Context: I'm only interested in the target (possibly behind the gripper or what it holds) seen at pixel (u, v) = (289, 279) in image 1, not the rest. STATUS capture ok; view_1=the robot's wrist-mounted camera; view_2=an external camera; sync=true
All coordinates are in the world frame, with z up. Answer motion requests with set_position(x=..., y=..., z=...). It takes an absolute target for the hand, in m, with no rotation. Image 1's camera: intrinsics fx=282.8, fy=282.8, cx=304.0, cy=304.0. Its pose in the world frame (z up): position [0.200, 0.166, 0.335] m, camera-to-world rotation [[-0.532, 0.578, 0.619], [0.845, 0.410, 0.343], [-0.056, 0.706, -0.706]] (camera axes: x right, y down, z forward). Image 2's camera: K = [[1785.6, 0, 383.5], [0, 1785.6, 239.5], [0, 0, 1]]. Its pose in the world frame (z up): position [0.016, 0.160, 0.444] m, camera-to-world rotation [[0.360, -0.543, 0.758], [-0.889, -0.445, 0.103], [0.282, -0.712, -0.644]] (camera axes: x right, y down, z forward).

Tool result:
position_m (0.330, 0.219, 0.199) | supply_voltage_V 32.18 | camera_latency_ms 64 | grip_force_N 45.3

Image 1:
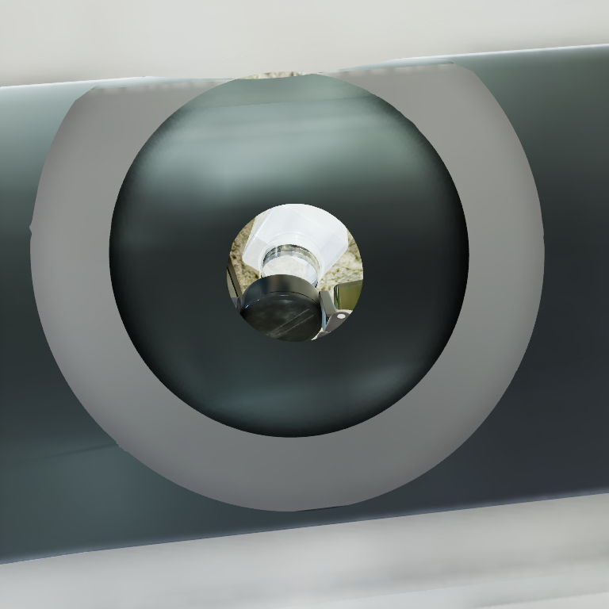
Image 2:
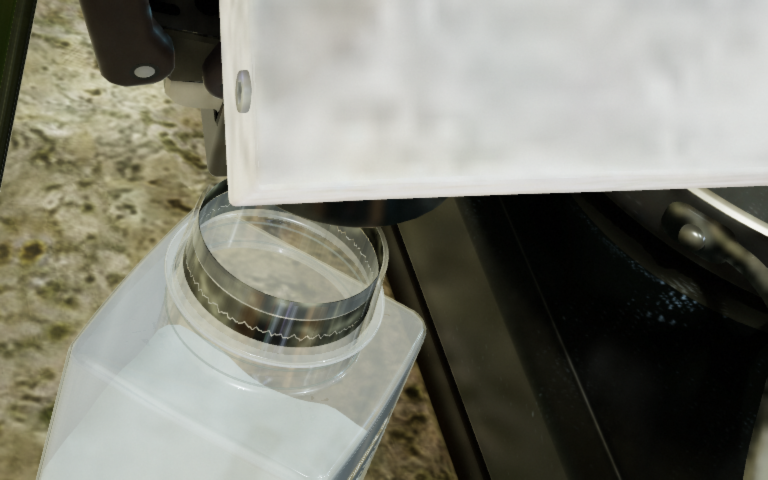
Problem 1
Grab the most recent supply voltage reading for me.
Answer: 32.18 V
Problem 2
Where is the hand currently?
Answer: (0.330, 0.219, 0.199)
